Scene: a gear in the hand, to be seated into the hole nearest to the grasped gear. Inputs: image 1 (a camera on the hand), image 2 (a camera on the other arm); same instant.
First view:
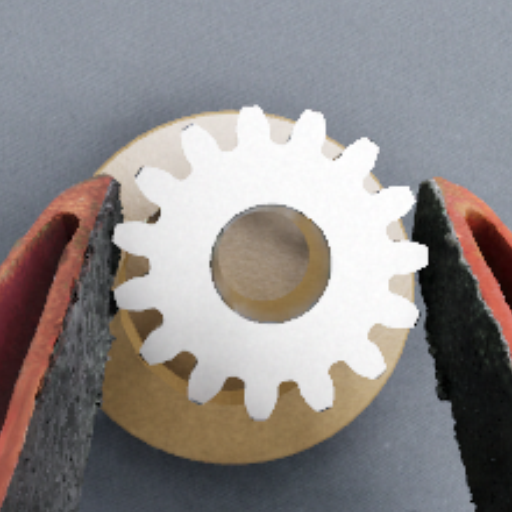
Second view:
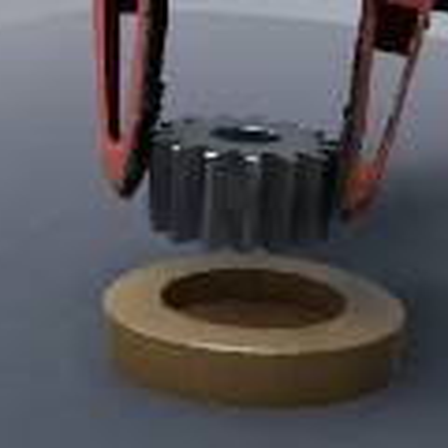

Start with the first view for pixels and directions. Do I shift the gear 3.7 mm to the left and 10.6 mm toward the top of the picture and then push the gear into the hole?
No. That move goes the wrong way. Tilt the gear's back end 3° to the right and 3° toward the bottom of the picture, pivoting on its leading end. Shift the gear 3.7 mm to the left and 10.6 mm toward the bottom of the picture. Then slide it straight in.
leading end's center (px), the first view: [263, 255]
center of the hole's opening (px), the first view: [235, 295]
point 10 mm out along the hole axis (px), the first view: [237, 303]
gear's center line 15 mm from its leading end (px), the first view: [267, 260]
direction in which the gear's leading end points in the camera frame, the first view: [-0.03, 0.20, 0.98]
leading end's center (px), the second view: [238, 225]
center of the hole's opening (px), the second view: [254, 296]
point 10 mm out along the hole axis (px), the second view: [255, 263]
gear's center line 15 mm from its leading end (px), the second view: [242, 172]
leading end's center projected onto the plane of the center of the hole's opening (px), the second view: [236, 308]
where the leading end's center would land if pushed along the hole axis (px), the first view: [253, 244]
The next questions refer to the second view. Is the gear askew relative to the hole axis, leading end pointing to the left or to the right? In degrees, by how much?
3° left
